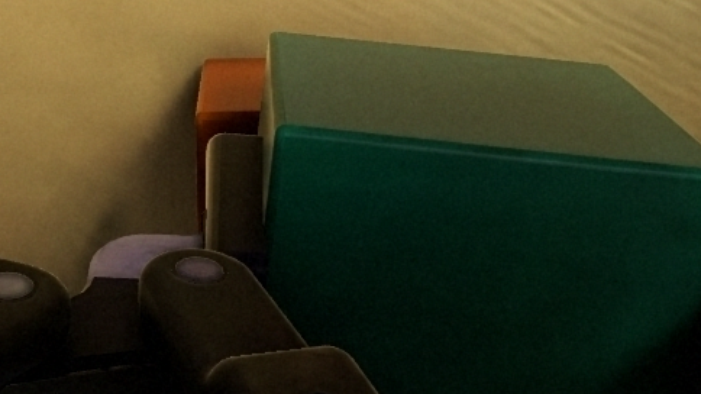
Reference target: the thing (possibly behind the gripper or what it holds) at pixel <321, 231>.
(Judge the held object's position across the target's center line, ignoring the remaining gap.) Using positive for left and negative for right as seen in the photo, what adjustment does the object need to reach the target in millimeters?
+14.6 mm
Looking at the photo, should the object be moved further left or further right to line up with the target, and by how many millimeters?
Further left, 14.6 mm
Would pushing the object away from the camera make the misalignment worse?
No
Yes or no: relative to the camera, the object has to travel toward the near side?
No
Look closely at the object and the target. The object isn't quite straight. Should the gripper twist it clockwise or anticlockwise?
anticlockwise
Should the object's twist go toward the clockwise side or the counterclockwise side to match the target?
counterclockwise
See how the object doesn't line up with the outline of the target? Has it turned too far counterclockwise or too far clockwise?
clockwise
